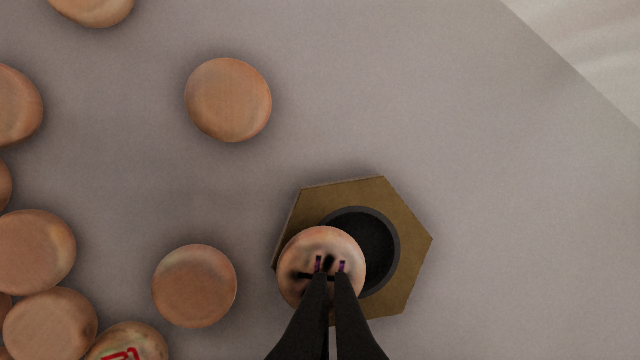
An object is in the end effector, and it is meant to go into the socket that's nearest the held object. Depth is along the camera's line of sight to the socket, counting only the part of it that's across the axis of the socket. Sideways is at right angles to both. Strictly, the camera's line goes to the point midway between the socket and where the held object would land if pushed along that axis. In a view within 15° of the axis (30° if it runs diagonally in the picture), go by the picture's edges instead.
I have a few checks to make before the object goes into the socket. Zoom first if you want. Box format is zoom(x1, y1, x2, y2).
zoom(180, 90, 450, 360)
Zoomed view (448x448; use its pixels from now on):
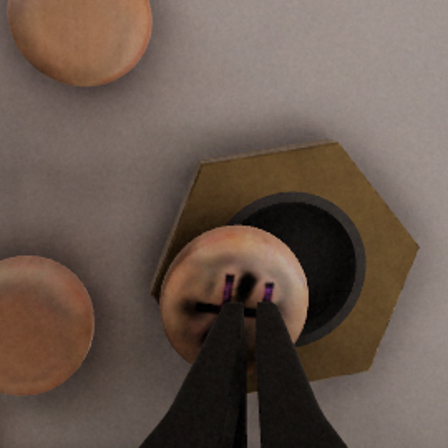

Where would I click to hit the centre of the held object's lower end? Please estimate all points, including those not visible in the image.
(234, 290)

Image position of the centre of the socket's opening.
(287, 270)

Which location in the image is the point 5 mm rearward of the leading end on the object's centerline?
(234, 299)

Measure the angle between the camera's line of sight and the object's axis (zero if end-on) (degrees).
19

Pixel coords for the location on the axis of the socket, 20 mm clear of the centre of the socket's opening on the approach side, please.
(308, 299)

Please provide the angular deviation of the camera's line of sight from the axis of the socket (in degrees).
18

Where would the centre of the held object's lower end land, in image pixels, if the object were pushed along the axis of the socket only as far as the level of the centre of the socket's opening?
(231, 281)

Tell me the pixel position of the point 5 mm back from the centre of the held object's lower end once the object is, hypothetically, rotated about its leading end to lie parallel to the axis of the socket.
(237, 298)

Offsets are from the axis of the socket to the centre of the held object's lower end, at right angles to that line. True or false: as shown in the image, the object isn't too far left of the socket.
False

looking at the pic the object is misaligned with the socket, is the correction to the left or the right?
to the right

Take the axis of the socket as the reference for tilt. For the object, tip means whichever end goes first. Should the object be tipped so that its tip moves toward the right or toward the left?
Its tip should move toward the left.

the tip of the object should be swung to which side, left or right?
left

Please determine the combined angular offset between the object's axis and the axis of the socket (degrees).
8
